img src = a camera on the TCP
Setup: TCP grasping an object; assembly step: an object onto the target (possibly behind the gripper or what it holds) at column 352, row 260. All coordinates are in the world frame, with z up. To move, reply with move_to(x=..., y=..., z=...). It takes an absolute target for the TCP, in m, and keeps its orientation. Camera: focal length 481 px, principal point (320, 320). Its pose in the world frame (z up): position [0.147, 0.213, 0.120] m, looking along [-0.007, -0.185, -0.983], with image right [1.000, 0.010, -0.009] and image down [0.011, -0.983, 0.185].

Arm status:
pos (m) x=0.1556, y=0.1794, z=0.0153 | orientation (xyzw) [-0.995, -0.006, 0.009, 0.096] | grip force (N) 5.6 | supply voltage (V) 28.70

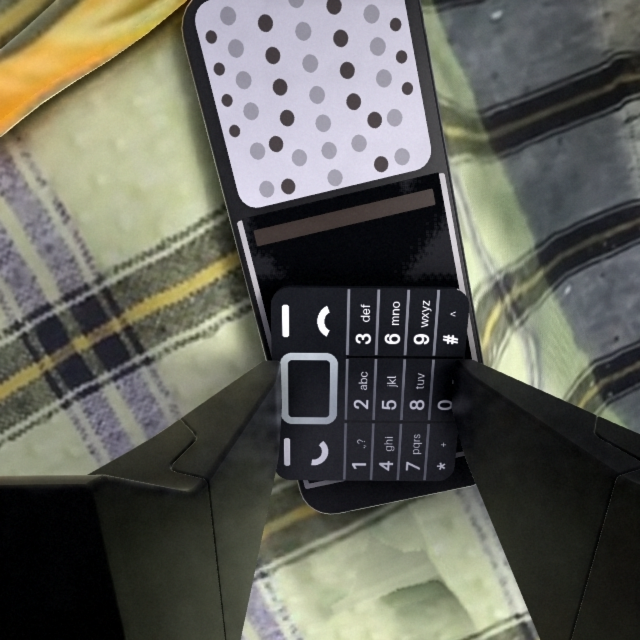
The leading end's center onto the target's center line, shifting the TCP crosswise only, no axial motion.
move_to(x=0.1520, y=0.2072, z=0.0153)
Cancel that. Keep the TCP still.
move_to(x=0.1556, y=0.1794, z=0.0153)
